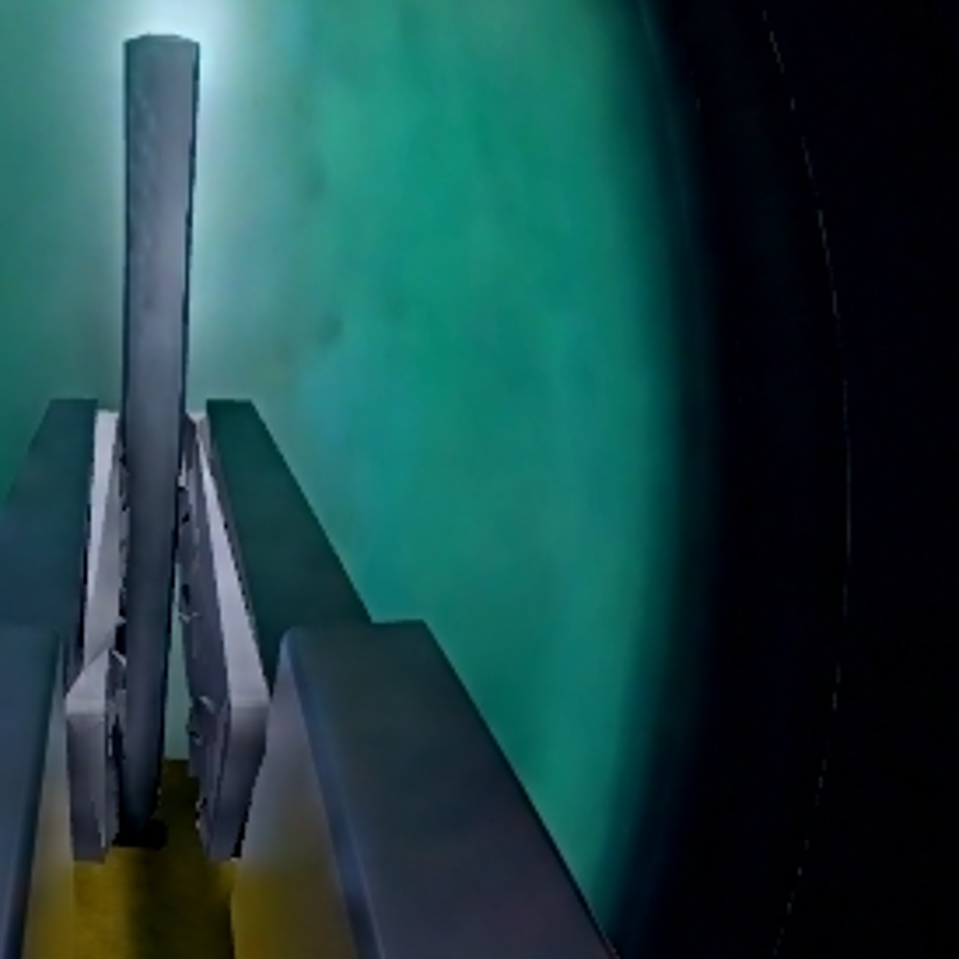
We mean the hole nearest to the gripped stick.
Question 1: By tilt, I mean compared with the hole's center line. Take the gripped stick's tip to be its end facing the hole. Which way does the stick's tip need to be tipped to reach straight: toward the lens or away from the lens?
Away from the lens, by 10°.
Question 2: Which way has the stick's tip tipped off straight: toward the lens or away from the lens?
Toward the lens, by 10°.
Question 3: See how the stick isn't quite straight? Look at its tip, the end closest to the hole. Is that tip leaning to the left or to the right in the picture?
Right
